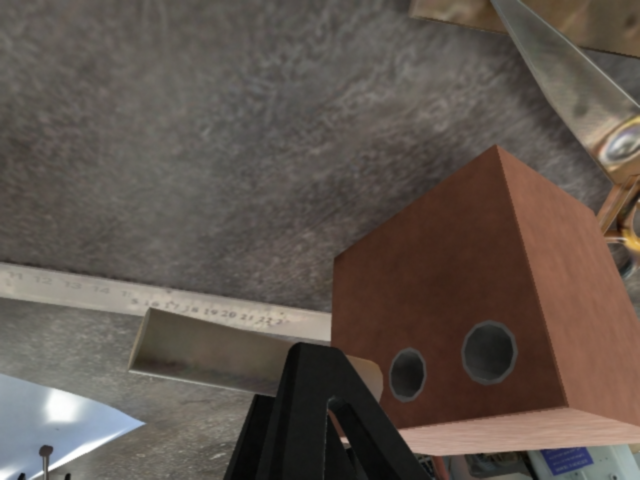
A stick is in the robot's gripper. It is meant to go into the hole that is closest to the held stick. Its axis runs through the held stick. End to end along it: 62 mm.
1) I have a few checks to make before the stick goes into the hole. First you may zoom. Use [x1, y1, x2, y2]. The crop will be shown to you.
[190, 170, 500, 480]
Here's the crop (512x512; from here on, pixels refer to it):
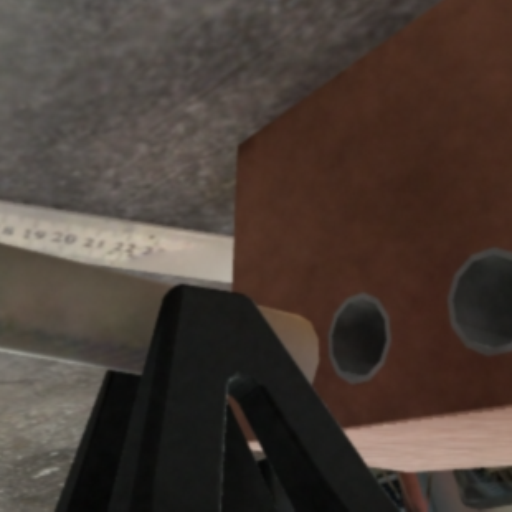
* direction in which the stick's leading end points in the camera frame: [0.85, 0.32, 0.43]
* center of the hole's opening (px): (357,337)
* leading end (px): (293,357)
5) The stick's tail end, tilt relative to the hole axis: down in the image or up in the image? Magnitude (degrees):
down, 1°
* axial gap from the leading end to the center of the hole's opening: 17.9 mm
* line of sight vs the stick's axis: 53°
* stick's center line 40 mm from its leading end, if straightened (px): (76,308)
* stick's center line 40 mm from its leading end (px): (73,312)
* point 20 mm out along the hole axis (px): (274,316)
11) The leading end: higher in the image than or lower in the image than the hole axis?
lower
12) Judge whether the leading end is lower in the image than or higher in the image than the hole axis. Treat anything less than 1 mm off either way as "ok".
lower
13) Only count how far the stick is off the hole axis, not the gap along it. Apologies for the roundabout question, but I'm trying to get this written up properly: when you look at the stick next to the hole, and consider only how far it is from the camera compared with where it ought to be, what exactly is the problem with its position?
It's too close to the camera
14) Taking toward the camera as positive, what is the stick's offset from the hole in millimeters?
4.6 mm
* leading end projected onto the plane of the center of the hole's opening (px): (370,374)
